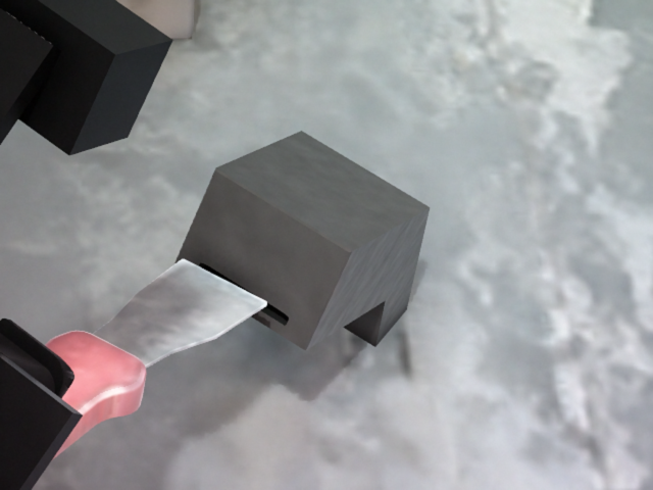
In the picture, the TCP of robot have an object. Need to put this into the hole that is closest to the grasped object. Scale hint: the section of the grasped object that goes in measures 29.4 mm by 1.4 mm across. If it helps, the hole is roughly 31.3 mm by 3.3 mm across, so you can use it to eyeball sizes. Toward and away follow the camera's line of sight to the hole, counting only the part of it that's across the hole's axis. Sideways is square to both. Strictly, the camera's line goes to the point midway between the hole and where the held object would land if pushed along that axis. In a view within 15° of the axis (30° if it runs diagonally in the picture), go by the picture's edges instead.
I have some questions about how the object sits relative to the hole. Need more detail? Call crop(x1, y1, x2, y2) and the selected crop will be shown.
crop(60, 80, 390, 410)
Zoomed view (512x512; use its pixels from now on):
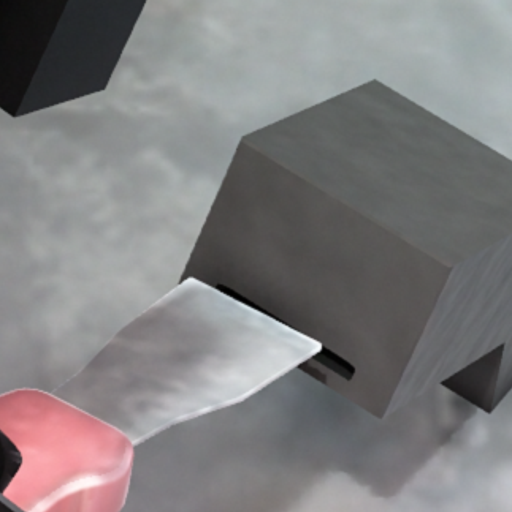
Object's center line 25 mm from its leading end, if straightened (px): (192, 346)
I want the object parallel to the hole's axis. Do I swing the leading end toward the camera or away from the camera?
Away
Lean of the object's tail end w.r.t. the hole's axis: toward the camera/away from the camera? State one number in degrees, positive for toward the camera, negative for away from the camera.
-9
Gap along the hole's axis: 14 mm
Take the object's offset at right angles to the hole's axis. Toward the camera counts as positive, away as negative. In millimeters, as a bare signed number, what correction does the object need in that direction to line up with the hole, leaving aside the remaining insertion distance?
-5
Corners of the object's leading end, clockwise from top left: (191, 276), (324, 342), (323, 347), (190, 282)
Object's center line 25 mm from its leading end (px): (181, 363)
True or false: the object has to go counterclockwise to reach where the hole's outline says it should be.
False.
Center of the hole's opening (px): (283, 331)
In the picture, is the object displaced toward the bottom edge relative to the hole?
No
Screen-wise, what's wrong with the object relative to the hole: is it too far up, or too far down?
It's too far up on the screen.
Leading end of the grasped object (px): (257, 311)
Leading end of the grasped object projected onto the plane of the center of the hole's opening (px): (291, 293)
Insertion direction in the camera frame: [0.41, -0.23, 0.88]
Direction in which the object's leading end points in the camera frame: [0.49, -0.35, 0.79]
